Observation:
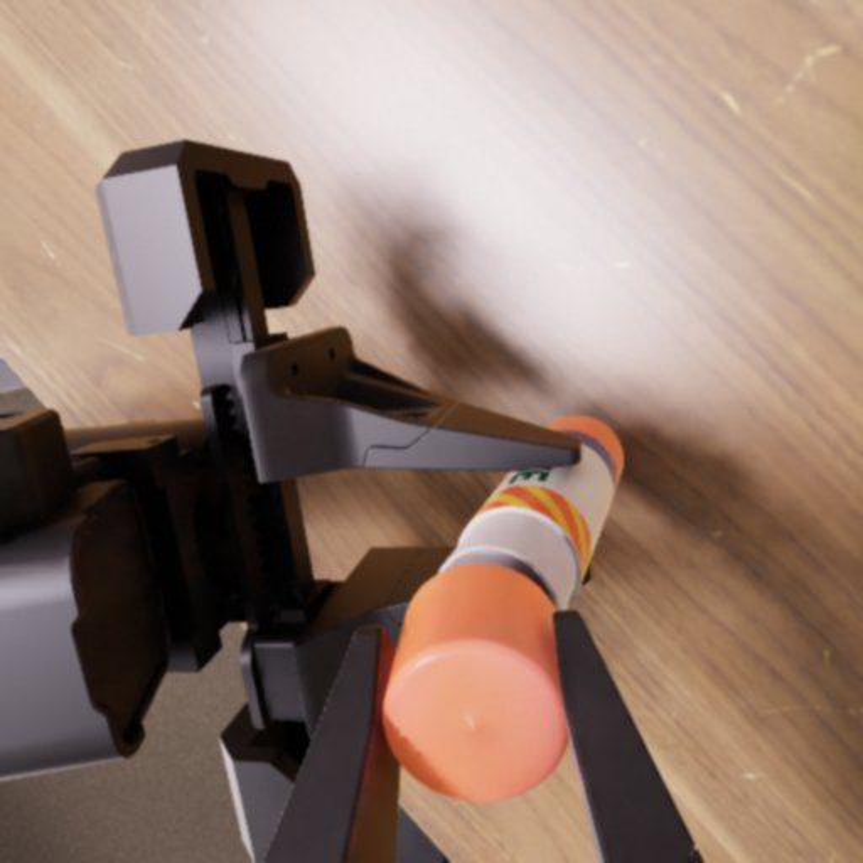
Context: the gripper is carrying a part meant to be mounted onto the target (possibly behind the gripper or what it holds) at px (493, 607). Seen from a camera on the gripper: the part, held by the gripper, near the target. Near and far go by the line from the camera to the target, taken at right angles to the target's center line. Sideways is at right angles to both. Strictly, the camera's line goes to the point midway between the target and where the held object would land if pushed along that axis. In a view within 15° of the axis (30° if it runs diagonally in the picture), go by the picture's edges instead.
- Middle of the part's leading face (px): (481, 634)
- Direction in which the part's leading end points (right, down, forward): [0.10, -0.26, 0.96]
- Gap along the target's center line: 0.0097 m
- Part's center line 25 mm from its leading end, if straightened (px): (432, 724)
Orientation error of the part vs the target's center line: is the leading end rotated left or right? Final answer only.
Left
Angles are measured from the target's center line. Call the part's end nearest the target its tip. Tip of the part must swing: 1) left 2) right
2
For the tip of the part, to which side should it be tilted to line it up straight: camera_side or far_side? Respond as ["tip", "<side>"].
["tip", "camera_side"]
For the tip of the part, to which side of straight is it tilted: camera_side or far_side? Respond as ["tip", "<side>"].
["tip", "far_side"]
